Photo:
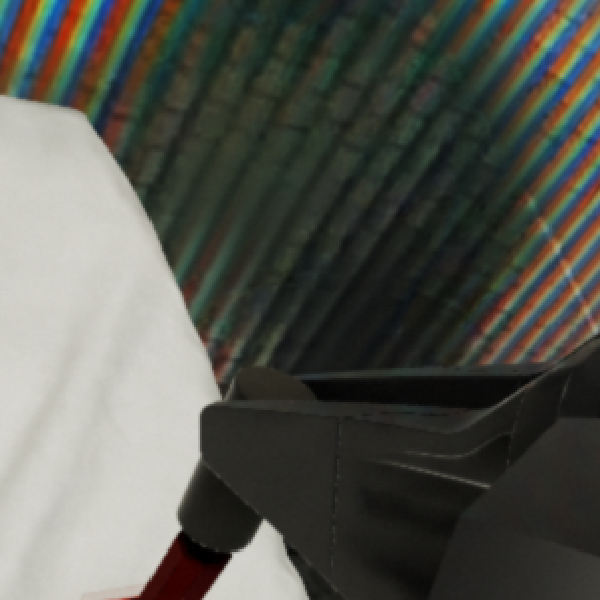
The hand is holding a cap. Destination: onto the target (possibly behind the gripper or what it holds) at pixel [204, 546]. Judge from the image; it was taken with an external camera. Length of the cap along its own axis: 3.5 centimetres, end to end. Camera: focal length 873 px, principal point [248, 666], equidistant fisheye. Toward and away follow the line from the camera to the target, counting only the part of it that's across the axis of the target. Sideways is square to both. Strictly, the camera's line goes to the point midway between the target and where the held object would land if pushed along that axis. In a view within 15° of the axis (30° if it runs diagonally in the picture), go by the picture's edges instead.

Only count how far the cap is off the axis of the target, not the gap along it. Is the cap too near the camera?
No
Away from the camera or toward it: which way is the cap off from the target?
away
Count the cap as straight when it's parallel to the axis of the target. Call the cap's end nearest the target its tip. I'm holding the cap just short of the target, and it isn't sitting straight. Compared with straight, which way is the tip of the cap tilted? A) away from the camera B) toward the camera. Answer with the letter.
B
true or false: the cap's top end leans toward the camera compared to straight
false
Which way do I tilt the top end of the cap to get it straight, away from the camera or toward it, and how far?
Toward the camera, 3 degrees
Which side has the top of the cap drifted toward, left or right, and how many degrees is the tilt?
Left, 6°
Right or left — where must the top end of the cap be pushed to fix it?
It must be pushed to the right.
